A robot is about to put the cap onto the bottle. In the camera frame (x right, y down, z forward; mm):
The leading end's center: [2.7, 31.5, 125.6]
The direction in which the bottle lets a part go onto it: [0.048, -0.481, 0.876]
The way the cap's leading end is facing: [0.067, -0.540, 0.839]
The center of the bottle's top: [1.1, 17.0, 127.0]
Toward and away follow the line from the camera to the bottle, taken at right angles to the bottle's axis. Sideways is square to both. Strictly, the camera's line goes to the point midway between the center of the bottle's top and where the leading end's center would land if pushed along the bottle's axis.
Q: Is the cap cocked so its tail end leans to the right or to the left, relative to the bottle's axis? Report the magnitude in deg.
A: Left, 0.9 degrees
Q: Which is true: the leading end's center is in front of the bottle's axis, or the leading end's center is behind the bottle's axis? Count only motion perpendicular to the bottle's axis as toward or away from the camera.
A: Behind
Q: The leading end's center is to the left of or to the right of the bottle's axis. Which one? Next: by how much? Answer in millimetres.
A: Right, 2 mm
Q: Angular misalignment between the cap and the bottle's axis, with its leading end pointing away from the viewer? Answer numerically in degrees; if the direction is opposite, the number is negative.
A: -4.0
